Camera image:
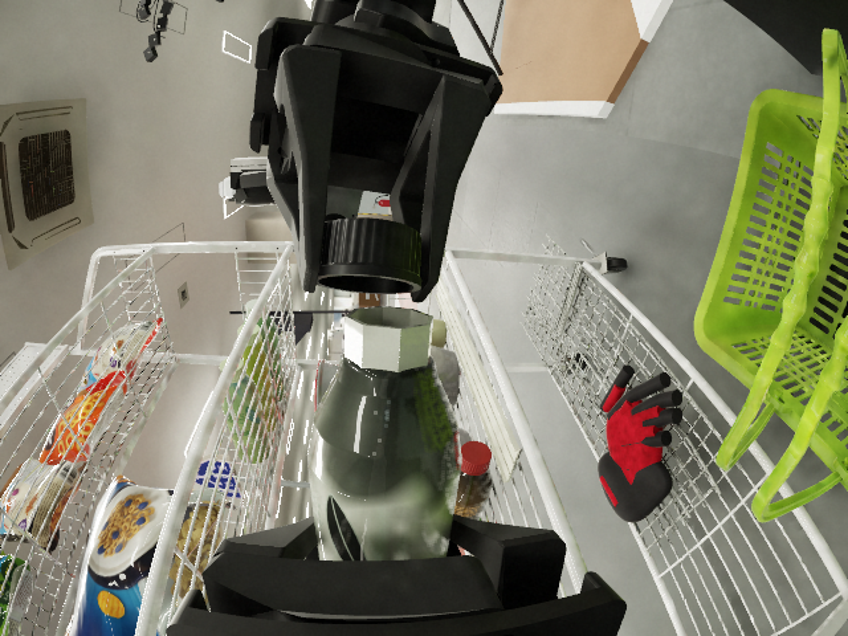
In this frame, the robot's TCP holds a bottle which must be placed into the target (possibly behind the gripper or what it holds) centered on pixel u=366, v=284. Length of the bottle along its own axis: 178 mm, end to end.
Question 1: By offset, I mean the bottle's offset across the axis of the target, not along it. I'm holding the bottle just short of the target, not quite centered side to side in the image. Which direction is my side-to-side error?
Rightward.
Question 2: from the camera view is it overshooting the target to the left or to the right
to the right
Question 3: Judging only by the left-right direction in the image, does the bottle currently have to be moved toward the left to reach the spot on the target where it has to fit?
Yes
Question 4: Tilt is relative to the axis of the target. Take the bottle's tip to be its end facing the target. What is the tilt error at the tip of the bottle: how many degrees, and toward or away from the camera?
20° toward the camera
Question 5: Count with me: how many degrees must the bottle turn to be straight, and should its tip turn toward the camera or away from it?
20 degrees, away from the camera.
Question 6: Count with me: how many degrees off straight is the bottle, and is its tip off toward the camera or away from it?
20 degrees, toward the camera.
